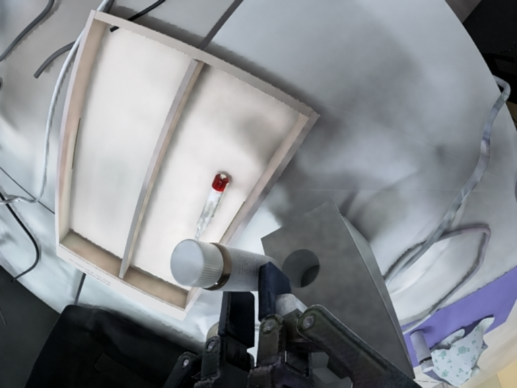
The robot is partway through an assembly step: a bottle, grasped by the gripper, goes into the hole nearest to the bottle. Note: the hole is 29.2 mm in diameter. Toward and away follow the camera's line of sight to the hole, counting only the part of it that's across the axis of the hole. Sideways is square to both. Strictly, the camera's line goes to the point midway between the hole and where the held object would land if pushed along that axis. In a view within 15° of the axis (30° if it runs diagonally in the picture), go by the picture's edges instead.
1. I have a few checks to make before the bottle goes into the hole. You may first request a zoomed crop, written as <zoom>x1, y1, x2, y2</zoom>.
<zoom>190, 178, 400, 388</zoom>
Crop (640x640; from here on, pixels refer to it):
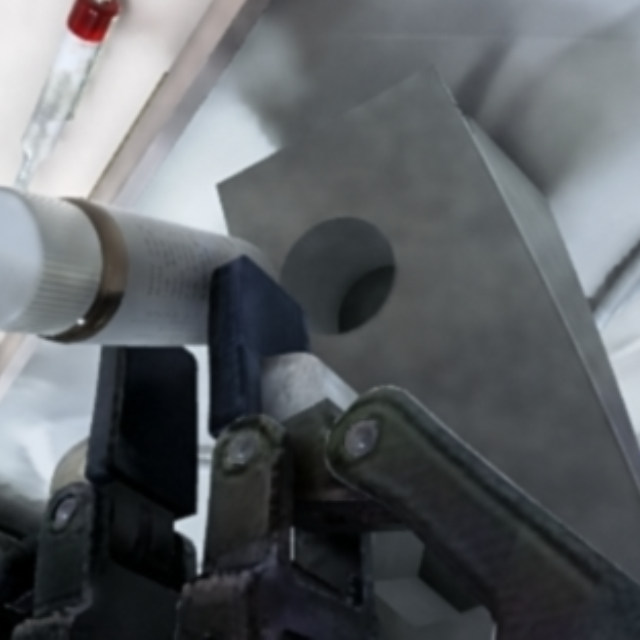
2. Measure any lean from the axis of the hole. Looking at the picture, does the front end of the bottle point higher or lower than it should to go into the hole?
higher
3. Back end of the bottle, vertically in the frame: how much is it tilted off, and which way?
10°, down
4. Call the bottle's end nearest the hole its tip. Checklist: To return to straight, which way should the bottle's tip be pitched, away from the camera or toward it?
The tip should be pitched 11° toward the camera.
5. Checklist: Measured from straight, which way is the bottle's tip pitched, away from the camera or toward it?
The tip is pitched 11° away from the camera.
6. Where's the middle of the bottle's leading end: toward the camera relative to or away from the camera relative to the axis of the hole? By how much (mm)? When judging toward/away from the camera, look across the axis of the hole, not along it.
away, 9.5 mm
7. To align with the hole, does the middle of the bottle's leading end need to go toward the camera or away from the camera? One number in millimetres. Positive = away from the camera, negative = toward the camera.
-9.5
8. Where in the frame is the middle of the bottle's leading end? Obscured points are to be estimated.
(231, 292)
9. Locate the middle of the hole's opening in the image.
(335, 274)
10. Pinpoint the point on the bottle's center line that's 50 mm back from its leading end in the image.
(97, 274)
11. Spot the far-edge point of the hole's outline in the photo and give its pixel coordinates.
(291, 246)
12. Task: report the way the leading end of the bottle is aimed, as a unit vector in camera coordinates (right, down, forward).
[0.48, 0.31, 0.82]
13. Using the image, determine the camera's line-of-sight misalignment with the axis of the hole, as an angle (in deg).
30°
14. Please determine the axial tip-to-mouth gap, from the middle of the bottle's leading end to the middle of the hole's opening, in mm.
17.0 mm
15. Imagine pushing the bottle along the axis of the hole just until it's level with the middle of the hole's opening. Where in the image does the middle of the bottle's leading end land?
(267, 313)
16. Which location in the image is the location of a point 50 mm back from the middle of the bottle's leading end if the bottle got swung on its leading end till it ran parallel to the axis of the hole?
(91, 203)
